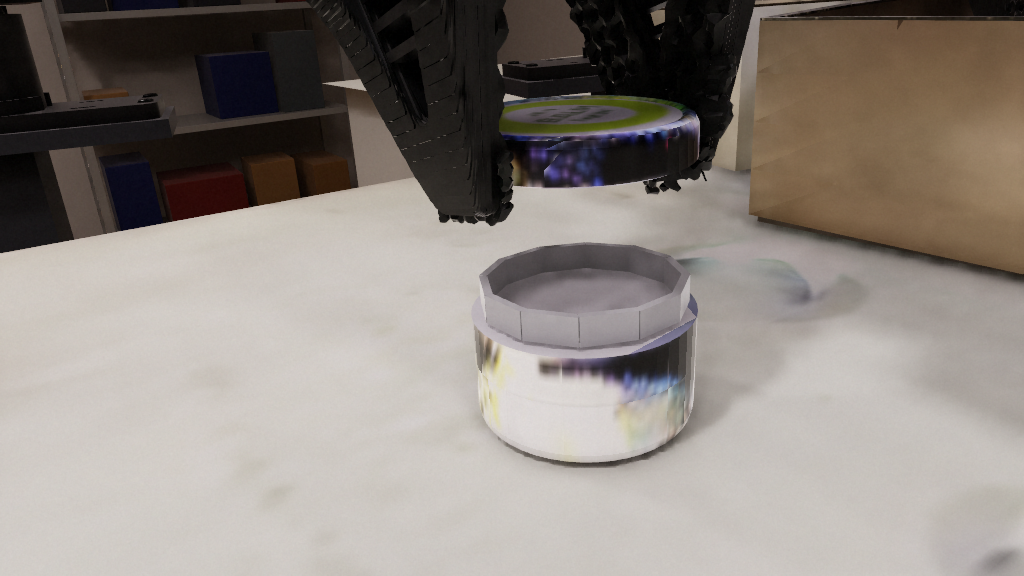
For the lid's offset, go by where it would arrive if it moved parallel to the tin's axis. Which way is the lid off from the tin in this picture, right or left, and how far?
Left, 1 mm
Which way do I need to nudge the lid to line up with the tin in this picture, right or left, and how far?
Right, 1 mm
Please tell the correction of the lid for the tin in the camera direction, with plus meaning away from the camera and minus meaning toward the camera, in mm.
-2 mm
